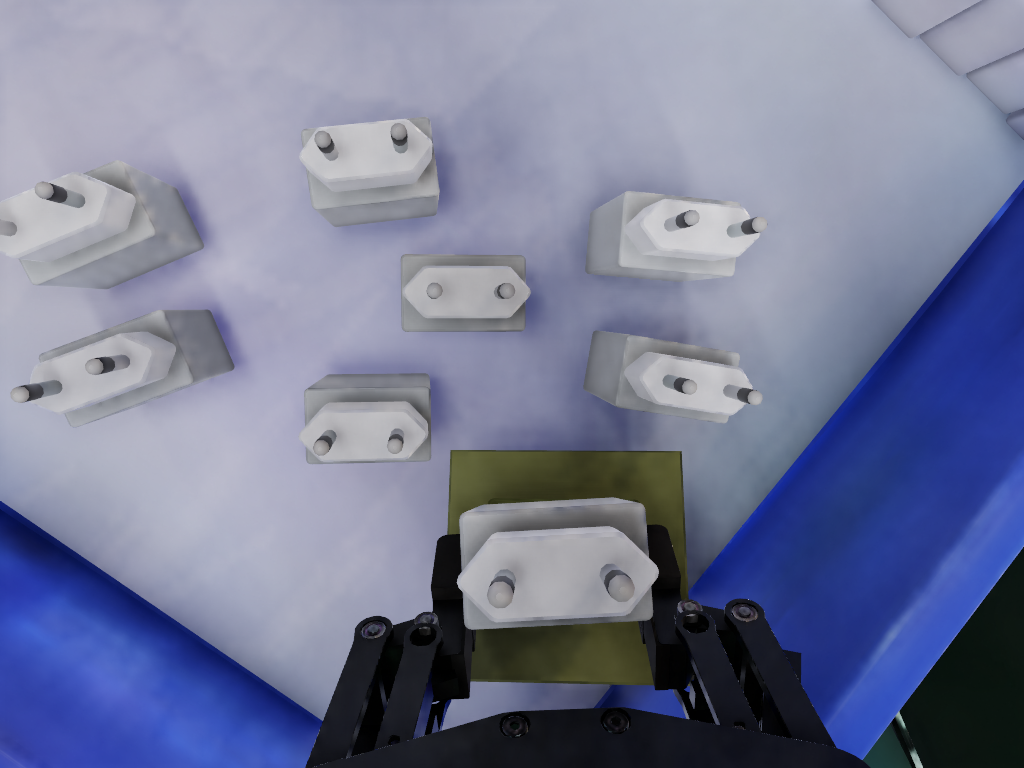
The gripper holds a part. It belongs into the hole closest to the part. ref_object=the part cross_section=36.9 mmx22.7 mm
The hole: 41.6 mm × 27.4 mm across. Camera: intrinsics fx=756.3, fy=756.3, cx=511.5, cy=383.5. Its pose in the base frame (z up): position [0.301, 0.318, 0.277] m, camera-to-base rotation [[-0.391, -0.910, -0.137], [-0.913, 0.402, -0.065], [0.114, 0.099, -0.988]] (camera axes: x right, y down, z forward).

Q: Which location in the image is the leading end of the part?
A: (550, 545)
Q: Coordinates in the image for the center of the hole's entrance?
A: (564, 550)
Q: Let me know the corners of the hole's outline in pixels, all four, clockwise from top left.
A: (487, 498), (640, 499), (644, 605), (485, 602)
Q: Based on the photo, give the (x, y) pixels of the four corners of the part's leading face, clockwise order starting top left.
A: (477, 504), (618, 496), (625, 586), (482, 593)
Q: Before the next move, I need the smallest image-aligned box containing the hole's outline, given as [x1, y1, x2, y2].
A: [485, 498, 644, 605]
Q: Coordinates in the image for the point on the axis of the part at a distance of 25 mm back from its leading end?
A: (552, 554)
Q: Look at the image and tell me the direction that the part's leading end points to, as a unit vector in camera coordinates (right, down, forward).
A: [0.03, 0.13, 0.99]
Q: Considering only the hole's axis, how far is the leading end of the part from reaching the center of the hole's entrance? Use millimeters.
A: Can't tell exactly from nearly end-on: probably 0 to 15 mm. A side view would help.
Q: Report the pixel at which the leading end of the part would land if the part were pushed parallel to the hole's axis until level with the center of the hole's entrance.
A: (550, 546)
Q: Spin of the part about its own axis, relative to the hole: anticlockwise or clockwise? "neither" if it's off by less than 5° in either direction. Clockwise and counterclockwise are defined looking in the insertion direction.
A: neither
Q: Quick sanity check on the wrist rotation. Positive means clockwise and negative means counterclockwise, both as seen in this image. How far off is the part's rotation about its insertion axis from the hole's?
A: -4°
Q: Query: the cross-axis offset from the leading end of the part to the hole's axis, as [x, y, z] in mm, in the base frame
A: [-2.1, -2.8, 0.9]
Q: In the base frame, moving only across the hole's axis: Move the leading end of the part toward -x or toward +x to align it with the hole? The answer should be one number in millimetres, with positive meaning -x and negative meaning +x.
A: +2
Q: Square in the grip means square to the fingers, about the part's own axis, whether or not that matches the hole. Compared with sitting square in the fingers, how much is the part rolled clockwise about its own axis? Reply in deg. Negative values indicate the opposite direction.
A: 0
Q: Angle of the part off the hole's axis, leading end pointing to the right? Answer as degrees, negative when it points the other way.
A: -1
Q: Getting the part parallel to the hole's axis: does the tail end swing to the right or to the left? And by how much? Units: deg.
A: Left, 1°
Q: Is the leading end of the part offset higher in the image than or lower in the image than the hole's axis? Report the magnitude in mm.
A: Higher, 1 mm
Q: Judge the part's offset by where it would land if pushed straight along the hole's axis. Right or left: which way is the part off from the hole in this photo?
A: It's off to the left.
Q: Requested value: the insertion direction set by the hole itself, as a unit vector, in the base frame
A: [-0.40, 0.00, -0.92]
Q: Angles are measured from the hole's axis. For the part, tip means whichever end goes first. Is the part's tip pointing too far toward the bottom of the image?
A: No
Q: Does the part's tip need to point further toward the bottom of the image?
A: Yes
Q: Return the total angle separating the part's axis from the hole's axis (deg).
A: 9°
